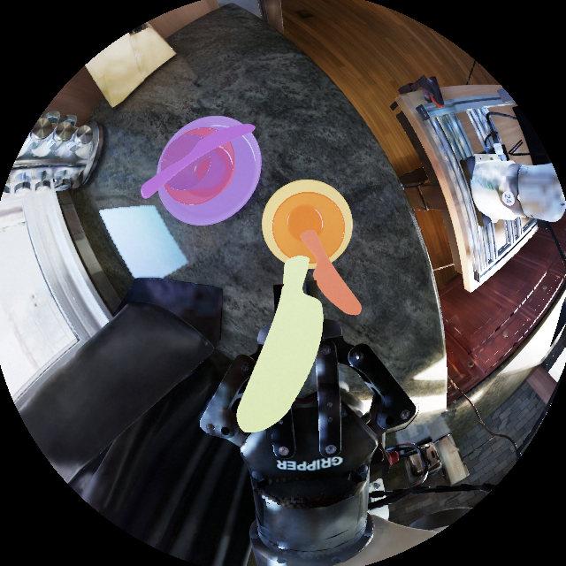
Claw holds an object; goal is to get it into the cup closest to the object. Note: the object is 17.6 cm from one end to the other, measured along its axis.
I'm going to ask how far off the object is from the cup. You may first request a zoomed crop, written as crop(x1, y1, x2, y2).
crop(190, 180, 370, 360)
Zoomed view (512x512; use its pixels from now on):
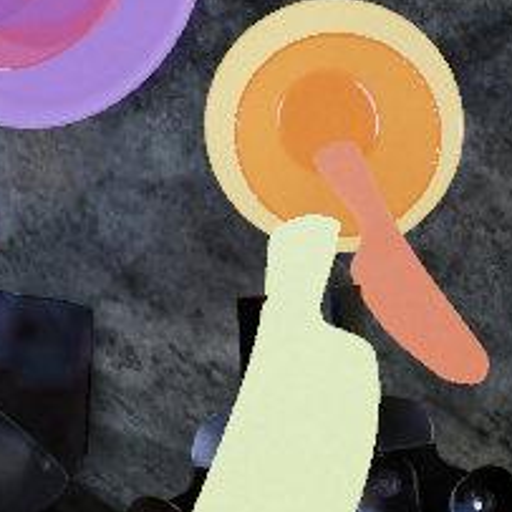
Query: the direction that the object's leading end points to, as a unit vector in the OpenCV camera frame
[0.11, -0.34, 0.93]
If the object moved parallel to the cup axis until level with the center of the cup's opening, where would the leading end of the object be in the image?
[307, 212]
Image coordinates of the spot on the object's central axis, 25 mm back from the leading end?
[304, 238]
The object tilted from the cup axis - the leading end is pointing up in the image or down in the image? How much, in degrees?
0.1° down
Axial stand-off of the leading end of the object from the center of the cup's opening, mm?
Hard to tell from nearly end-on: probably 8 to 30 mm. A look from the side would help.
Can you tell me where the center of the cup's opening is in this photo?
[339, 137]
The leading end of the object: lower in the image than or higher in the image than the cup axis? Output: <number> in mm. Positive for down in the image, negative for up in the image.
28
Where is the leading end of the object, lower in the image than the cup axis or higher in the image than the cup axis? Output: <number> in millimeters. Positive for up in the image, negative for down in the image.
-28
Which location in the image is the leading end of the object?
[308, 219]
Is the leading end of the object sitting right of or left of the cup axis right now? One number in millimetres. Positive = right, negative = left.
-11
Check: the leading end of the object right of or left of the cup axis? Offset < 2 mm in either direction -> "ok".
Left
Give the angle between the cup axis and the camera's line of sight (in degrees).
6.4
